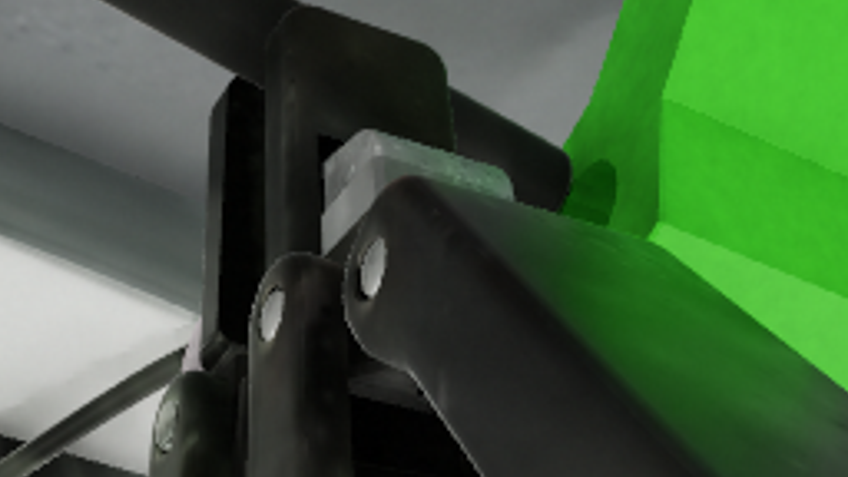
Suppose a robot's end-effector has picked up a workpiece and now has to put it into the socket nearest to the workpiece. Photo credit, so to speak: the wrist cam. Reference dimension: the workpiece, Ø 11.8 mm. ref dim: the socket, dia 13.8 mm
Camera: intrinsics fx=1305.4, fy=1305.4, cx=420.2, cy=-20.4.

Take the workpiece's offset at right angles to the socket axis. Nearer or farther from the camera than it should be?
farther
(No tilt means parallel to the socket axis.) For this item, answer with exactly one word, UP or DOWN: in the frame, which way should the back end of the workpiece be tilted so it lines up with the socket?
DOWN
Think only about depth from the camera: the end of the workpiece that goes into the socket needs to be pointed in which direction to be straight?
Away from the camera
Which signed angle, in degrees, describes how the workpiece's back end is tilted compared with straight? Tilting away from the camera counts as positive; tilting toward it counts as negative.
+2°
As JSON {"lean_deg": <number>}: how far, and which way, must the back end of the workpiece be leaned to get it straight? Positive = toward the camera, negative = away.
{"lean_deg": 2}
